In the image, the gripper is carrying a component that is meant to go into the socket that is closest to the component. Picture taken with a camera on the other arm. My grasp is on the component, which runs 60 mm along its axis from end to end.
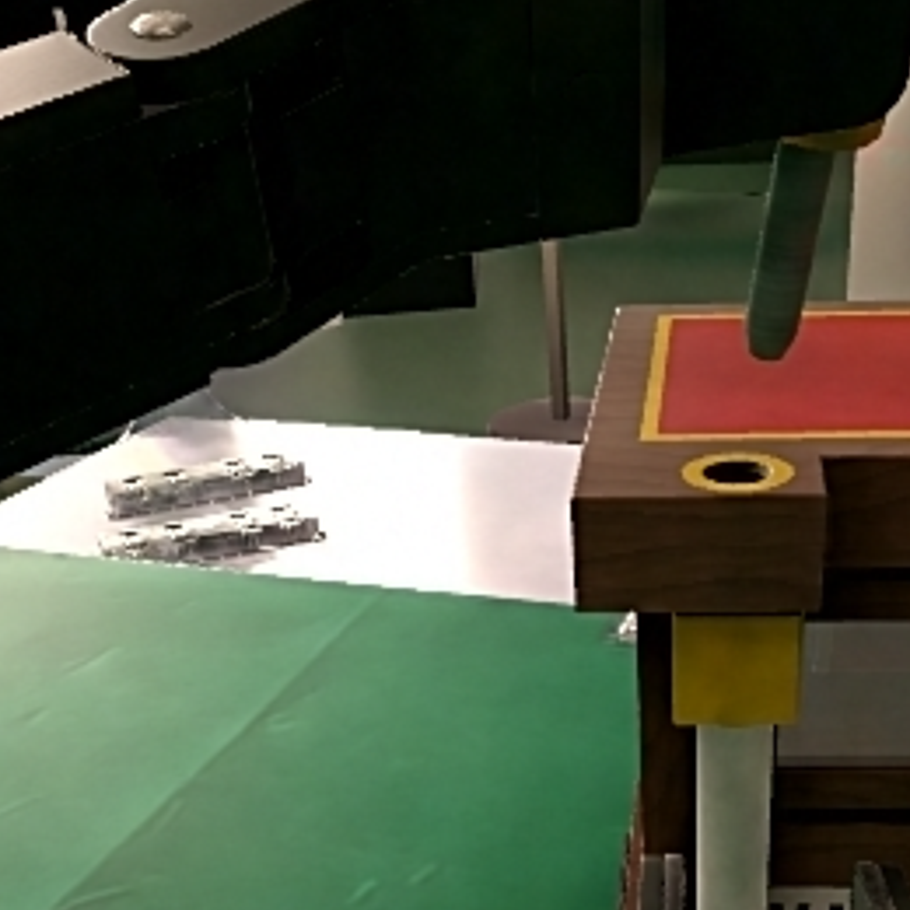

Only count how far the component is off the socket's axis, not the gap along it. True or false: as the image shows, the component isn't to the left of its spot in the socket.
True
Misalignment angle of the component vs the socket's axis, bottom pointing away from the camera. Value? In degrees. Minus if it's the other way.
13.8
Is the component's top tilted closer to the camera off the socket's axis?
Yes
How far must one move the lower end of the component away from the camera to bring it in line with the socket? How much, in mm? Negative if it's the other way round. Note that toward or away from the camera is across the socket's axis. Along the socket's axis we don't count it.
-1.8
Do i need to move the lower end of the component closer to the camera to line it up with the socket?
Yes
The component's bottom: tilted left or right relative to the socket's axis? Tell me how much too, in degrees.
Left, 8.9°
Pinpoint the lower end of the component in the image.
(766, 353)
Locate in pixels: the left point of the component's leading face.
(744, 350)
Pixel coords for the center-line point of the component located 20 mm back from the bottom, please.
(803, 164)
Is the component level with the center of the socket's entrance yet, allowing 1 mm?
No
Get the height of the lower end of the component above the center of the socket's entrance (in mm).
12.5 mm
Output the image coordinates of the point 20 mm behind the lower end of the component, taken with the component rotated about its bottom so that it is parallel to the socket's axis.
(772, 147)
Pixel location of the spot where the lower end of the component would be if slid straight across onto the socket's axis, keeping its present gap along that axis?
(739, 358)
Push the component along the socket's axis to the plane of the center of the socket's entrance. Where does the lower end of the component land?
(762, 466)
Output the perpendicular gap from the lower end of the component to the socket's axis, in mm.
3.4 mm
